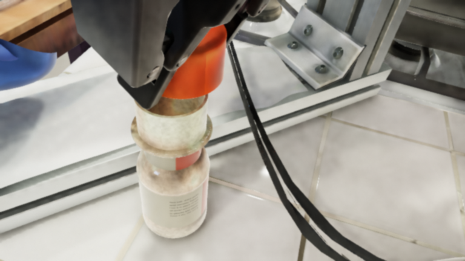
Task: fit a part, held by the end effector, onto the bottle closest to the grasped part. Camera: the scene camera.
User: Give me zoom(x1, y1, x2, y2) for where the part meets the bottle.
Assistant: zoom(110, 0, 290, 180)
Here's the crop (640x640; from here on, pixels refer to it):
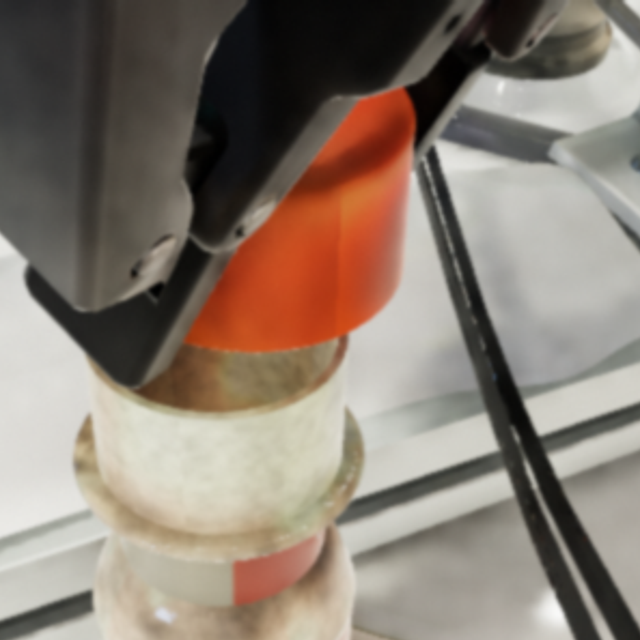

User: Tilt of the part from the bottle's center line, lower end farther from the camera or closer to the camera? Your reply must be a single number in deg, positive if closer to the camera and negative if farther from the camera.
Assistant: 0

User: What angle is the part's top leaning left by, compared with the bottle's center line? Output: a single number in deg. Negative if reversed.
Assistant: 0

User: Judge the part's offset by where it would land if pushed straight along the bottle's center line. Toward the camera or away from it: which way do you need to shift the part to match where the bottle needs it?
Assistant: Toward

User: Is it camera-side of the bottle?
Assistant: No.
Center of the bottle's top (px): (217, 330)
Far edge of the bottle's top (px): (216, 252)
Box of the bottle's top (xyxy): [82, 253, 348, 419]
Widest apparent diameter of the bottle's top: 266 px
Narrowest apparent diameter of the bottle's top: 166 px
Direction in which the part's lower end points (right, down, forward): [-0.08, 0.71, 0.70]
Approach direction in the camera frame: [-0.09, 0.71, 0.70]
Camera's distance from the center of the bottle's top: 19.3 cm
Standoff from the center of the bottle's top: 9.1 mm
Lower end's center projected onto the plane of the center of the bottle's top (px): (254, 308)
